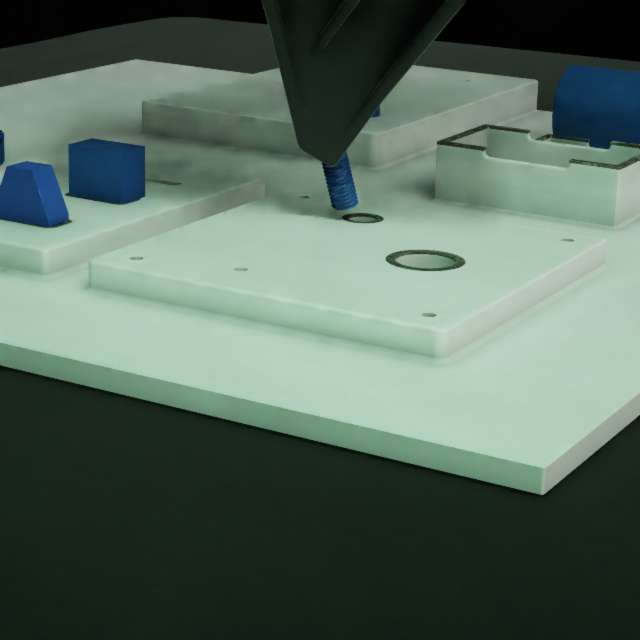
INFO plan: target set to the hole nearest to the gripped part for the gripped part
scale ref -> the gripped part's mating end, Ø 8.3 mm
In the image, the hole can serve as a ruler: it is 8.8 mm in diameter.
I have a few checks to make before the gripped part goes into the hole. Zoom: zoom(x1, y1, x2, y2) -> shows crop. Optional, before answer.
zoom(280, 140, 390, 250)
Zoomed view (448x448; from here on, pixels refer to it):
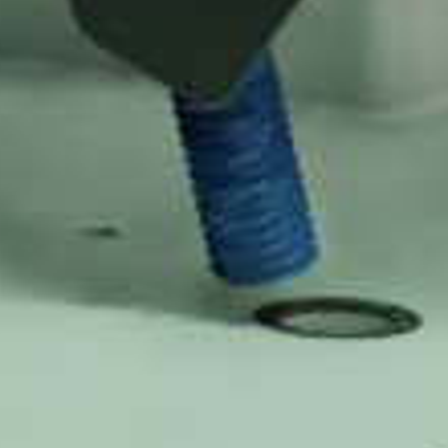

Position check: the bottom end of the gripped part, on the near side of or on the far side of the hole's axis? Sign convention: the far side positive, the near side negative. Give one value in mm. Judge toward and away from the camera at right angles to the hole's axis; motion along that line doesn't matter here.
-1.6

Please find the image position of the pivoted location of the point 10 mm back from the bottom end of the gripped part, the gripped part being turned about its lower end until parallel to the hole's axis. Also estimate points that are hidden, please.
(270, 132)

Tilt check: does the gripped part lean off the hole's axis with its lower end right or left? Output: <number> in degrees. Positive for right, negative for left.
14.1

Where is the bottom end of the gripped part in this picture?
(265, 263)

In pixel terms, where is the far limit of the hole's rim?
(337, 303)

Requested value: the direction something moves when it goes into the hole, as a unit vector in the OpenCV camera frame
[-0.03, 0.95, 0.30]

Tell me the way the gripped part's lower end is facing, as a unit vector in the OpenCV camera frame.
[0.22, 0.84, 0.49]

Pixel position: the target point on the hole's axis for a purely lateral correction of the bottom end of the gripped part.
(339, 260)

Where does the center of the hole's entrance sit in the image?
(337, 318)

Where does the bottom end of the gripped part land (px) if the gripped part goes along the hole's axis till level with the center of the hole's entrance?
(264, 320)

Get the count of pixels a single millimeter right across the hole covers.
13.4

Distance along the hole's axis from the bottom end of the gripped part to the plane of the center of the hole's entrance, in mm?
4.4 mm

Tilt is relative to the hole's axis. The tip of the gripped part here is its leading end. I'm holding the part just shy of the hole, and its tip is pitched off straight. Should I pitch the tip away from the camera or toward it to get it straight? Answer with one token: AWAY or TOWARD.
TOWARD
